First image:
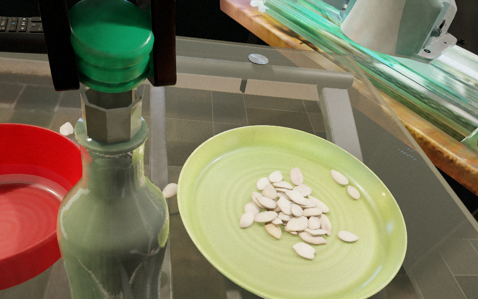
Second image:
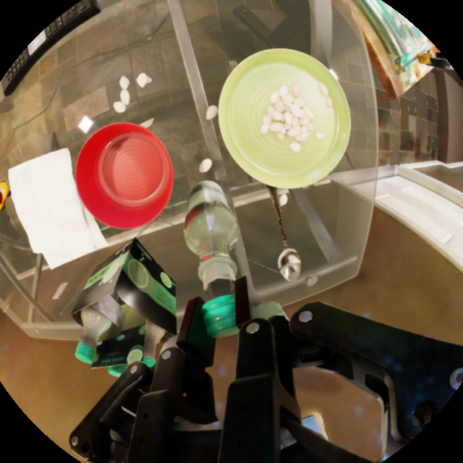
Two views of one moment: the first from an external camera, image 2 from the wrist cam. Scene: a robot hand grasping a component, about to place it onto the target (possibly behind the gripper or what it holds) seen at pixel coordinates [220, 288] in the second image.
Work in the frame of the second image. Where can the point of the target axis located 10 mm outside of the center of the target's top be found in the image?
x=222, y=300
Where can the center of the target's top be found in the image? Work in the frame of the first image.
x=111, y=94
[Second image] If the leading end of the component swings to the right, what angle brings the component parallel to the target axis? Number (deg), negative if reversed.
+6
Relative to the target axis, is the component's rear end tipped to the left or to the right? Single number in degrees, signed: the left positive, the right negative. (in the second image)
-6
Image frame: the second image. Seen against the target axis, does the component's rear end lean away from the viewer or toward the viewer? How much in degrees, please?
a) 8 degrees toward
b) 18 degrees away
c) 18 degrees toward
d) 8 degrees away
b
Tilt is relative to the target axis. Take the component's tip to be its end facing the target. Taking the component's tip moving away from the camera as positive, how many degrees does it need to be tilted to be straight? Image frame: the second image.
18°
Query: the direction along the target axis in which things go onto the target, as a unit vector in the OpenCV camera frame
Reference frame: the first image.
[-0.18, 0.75, 0.63]
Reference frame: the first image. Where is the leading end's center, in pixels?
x=110, y=62
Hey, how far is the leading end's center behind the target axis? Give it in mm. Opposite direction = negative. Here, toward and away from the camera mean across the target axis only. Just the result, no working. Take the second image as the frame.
-0.1
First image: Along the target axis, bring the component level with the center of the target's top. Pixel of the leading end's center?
x=111, y=94
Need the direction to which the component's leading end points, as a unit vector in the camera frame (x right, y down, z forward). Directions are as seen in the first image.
[-0.29, 0.50, 0.82]
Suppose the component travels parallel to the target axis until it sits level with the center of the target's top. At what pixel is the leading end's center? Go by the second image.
x=220, y=288
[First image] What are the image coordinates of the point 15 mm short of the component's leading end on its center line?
x=111, y=27
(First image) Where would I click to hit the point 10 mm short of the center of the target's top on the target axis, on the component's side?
x=110, y=69
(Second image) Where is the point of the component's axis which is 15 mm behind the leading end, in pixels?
x=231, y=328
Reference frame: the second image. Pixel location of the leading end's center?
x=223, y=303
